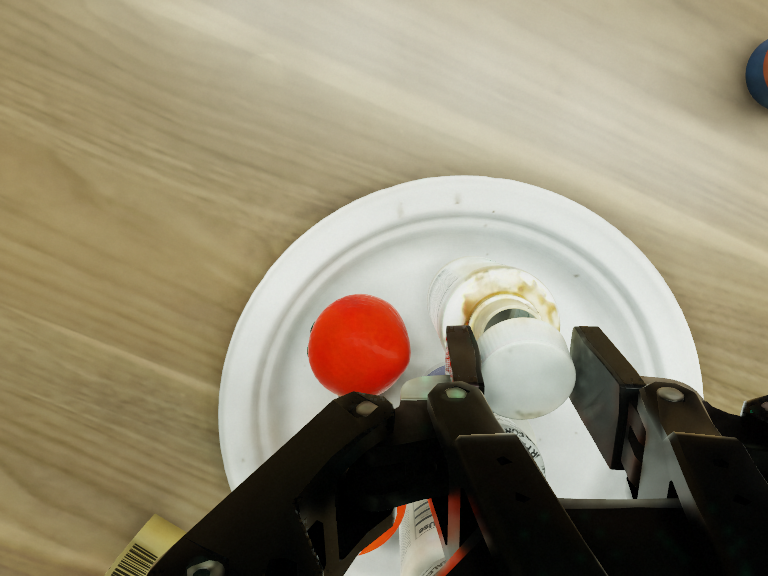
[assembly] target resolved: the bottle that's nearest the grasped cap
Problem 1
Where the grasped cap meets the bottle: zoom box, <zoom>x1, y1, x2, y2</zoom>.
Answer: <zoom>400, 280, 580, 460</zoom>
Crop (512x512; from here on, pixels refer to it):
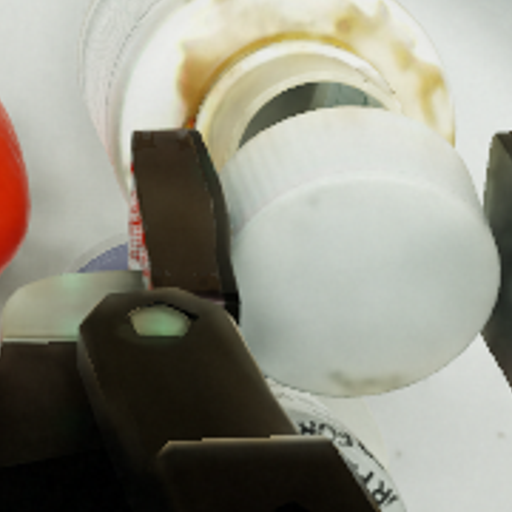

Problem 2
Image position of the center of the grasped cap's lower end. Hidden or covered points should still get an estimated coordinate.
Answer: (337, 220)

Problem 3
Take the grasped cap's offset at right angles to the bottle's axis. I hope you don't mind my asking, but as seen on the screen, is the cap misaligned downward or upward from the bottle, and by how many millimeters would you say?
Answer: Downward, 1 mm

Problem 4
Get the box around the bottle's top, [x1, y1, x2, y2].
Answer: [226, 72, 418, 260]

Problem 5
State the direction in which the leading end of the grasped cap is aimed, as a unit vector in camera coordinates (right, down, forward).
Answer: [0.01, -0.49, 0.87]

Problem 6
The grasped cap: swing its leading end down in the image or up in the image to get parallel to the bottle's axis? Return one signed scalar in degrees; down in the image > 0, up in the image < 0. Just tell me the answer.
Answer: 22

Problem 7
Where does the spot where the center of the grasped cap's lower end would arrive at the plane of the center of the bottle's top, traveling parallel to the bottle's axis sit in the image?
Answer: (296, 177)

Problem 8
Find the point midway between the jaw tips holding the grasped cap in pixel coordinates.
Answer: (335, 219)

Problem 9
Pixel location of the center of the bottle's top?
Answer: (322, 166)

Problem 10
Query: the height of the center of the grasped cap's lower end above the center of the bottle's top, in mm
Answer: 21 mm

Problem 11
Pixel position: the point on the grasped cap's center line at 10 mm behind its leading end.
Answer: (356, 283)
